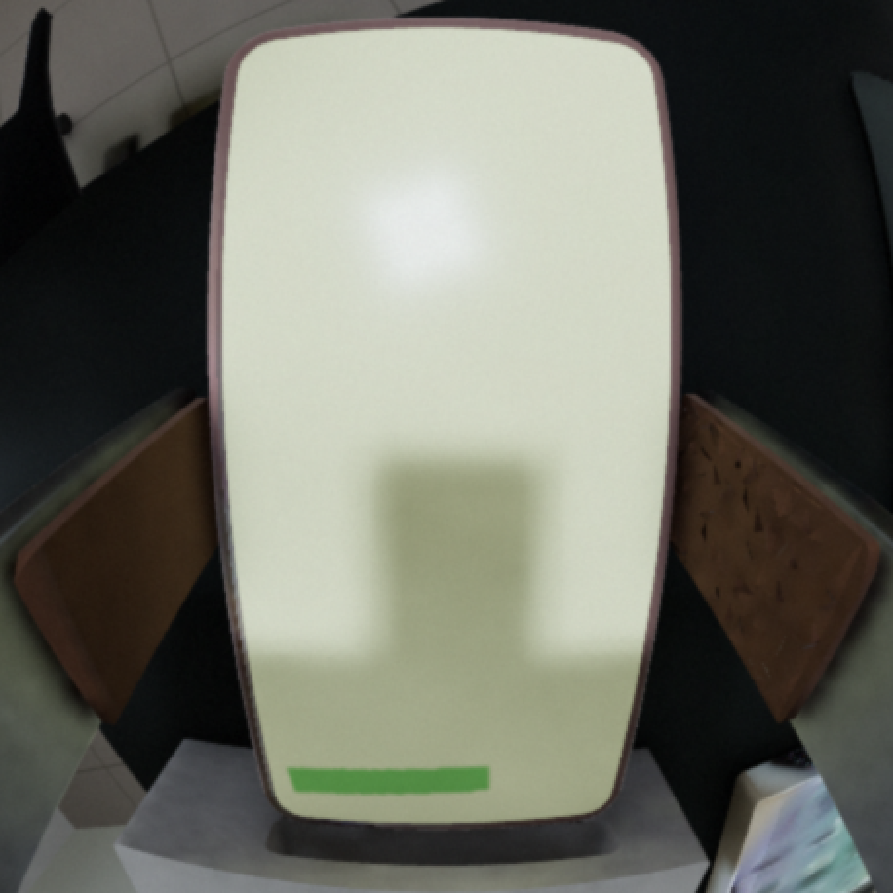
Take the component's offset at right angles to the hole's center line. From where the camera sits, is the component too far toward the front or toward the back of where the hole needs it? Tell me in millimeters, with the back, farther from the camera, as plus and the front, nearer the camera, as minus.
+4 mm
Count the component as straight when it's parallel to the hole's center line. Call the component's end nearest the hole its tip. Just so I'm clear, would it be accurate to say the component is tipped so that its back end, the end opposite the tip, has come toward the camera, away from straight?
Yes
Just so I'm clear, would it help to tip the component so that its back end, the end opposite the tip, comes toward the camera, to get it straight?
No
